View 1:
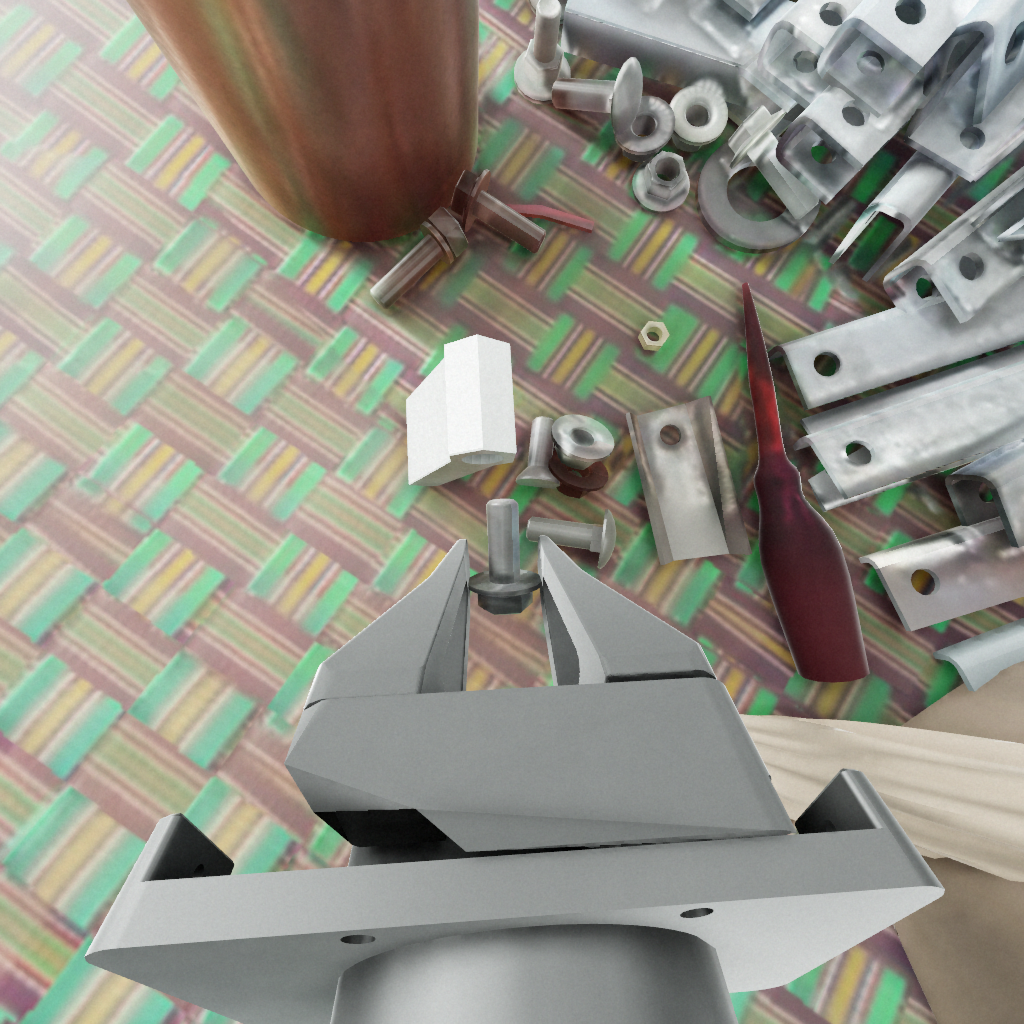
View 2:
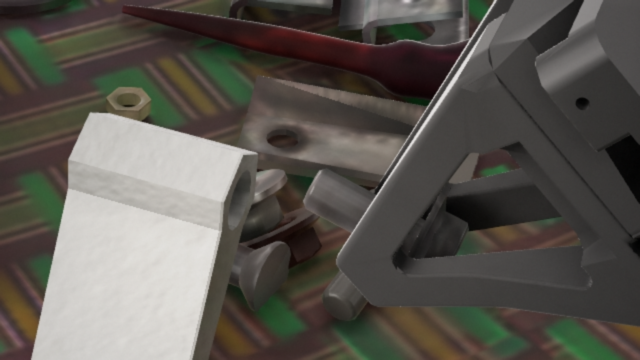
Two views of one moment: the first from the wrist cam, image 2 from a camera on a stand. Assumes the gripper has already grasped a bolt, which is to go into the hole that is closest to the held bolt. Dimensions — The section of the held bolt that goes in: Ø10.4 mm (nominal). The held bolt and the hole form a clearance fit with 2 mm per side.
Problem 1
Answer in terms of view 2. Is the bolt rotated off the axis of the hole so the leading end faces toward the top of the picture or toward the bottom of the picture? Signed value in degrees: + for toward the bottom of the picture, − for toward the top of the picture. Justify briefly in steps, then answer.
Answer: Leading end at (311, 186)
30 mm back along its center line: (428, 248)
If it were straight, that would be at (438, 220)
The difference has a component of 29.1 px toward the bottom of the picture
At about 4.46 px/mm, that's 29.1 / 4.46 = 6.5 mm
Its rear end leans asin(6.5 / 30) = 13° that way, so its leading end points toward the top of the picture
So: -13
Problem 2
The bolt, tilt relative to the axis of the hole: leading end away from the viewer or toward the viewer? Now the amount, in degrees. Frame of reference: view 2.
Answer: Toward, 9 deg
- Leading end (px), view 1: (502, 500)
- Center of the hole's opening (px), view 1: (482, 459)
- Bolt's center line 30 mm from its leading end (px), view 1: (505, 589)
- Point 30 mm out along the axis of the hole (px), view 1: (487, 548)
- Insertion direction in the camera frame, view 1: [-0.06, -0.99, 0.11]
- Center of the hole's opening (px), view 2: (239, 200)
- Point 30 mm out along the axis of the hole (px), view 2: (364, 234)
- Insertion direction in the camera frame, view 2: [-0.94, -0.25, 0.22]
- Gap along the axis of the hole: 15.0 mm
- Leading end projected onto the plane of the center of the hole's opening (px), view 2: (249, 169)
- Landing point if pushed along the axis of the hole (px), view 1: (499, 454)
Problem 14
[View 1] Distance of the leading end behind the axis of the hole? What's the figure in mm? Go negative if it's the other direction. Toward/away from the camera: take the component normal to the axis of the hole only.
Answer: -4.9
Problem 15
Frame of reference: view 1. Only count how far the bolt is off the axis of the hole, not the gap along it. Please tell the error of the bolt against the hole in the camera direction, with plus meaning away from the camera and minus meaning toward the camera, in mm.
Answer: -4.9 mm
